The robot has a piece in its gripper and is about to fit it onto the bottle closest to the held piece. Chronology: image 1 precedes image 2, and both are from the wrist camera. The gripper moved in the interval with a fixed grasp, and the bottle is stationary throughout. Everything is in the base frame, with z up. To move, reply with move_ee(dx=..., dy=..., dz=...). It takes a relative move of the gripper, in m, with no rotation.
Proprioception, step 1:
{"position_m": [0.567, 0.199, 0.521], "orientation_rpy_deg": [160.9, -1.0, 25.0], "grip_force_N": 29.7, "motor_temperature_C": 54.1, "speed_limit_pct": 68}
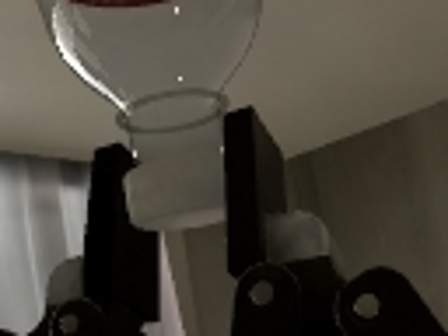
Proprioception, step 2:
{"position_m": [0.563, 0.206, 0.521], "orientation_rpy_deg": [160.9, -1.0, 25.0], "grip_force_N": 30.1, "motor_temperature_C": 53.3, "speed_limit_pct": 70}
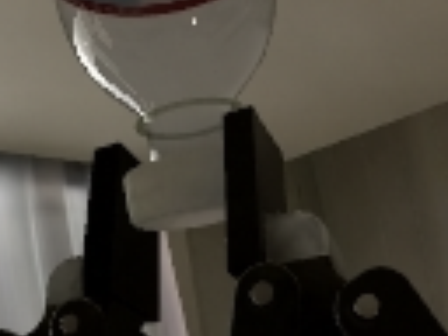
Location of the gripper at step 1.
[0.567, 0.199, 0.521]

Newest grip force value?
30.1 N
